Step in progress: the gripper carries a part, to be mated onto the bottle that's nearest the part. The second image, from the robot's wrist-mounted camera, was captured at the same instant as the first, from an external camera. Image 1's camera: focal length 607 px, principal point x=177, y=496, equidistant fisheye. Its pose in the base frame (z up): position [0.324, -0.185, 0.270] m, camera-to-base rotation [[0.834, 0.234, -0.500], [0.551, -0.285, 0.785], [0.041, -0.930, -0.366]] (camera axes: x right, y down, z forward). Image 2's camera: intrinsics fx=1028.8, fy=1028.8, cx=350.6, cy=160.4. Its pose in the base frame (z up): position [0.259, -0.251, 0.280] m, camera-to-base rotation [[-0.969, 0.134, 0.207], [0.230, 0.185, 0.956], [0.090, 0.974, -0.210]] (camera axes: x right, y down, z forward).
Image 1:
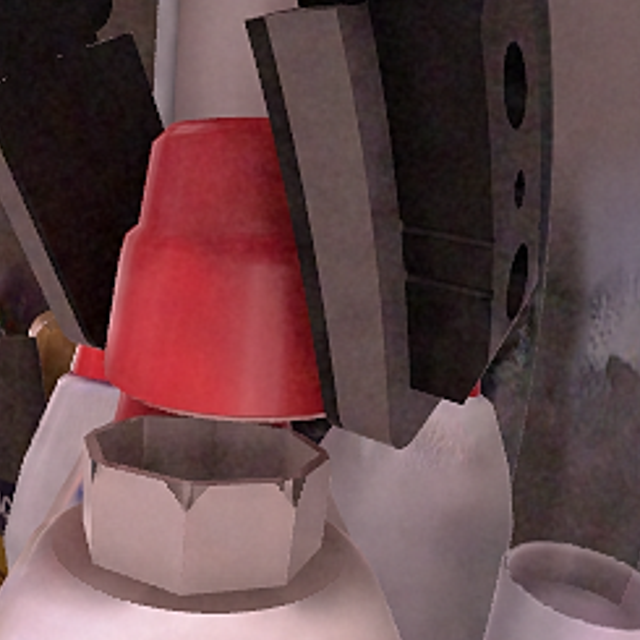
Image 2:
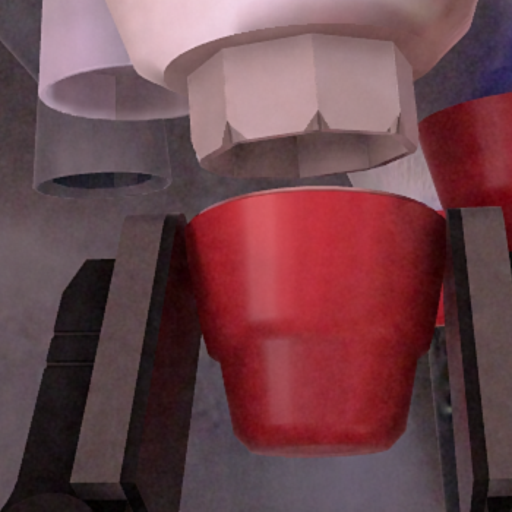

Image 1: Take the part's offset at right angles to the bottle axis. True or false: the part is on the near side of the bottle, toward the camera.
False
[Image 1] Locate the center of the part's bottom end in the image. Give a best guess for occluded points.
x=252, y=365
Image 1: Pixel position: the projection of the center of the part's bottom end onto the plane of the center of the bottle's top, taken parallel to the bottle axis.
x=247, y=432
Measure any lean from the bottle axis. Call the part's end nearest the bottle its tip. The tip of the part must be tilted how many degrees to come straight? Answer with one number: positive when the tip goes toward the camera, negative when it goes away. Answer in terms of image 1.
+9.8°
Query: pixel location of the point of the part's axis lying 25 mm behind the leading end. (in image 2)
x=319, y=423
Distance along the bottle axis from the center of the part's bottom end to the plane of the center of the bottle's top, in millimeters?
8.2 mm
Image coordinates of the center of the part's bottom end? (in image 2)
x=317, y=229
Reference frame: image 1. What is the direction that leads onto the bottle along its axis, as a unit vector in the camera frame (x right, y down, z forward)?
[-0.04, 0.93, 0.37]
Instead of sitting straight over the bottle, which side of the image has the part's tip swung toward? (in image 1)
Right
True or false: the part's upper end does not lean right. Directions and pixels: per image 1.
true
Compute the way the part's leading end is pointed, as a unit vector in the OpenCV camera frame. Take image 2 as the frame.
[-0.02, -0.93, 0.37]
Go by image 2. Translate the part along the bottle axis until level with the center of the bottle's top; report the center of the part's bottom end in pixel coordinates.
x=312, y=169
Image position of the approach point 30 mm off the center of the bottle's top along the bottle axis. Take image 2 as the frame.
x=329, y=399
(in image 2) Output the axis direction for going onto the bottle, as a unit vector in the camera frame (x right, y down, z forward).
[-0.09, -0.97, 0.21]
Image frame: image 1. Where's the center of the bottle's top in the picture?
x=204, y=442
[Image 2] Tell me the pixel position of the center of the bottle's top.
x=309, y=156
